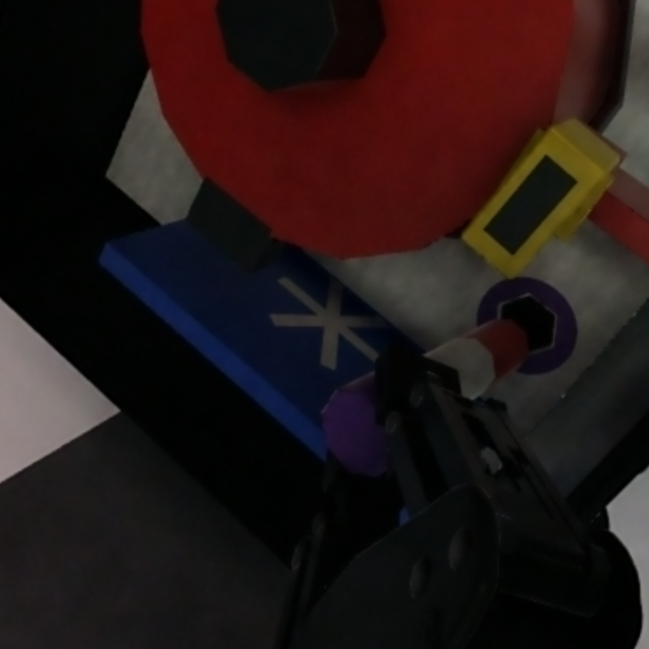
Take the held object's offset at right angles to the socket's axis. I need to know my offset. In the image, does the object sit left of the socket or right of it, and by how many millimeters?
Left of it, 2.1 mm

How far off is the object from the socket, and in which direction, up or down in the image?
3.1 mm down

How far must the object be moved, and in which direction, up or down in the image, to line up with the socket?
3.1 mm up

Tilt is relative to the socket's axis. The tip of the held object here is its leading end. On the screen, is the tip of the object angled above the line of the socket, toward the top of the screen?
No

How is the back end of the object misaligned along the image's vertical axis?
Tilted up

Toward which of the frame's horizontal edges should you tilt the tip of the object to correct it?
Toward the top edge

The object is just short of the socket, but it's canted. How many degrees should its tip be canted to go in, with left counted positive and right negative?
+10°

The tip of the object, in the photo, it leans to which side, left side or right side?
right
